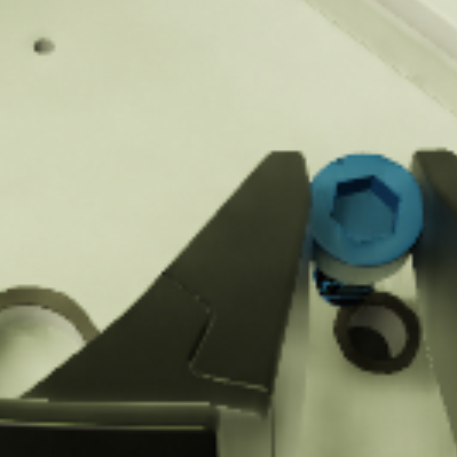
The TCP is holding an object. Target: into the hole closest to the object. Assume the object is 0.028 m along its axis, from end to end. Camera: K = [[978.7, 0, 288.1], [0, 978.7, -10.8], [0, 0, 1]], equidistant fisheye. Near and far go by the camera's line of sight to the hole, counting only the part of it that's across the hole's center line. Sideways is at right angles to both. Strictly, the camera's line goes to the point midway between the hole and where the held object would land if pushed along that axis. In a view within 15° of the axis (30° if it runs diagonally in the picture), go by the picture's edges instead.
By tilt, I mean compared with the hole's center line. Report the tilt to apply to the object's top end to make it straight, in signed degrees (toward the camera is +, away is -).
-10°
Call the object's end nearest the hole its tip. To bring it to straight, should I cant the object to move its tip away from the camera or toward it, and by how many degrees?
Tip toward the camera, 10°
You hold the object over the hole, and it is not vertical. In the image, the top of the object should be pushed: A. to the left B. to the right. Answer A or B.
B
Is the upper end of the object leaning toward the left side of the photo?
Yes
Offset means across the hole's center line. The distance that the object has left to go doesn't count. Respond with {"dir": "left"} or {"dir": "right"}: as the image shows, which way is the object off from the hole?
{"dir": "left"}
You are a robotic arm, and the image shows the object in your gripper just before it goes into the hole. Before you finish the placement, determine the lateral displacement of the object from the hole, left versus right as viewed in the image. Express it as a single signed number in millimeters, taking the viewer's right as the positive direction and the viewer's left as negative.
-8 mm
